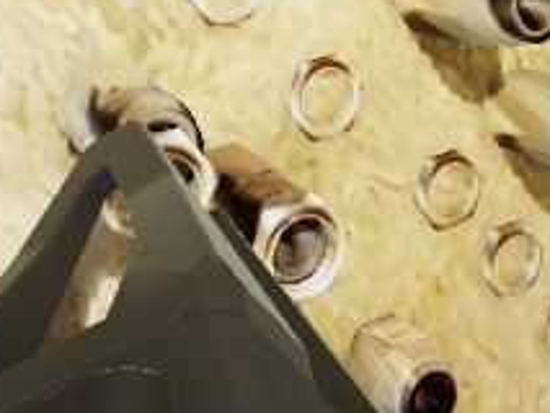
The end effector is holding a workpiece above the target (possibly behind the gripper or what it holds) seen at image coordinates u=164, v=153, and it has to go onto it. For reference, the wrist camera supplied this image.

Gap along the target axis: 9 mm
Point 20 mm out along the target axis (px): (202, 181)
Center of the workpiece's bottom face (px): (153, 183)
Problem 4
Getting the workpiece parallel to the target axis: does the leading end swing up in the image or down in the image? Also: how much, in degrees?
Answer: Down, 13 degrees
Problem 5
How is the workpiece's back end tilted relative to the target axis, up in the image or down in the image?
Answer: Down
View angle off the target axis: 30 degrees
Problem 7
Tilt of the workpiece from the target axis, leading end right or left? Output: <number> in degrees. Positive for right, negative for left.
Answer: 10
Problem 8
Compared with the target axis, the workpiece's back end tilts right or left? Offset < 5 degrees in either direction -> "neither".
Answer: Left
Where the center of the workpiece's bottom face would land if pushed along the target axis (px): (137, 170)
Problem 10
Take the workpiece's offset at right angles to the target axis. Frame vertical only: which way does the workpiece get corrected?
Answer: Toward the top
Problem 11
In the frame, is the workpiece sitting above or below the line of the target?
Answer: Below
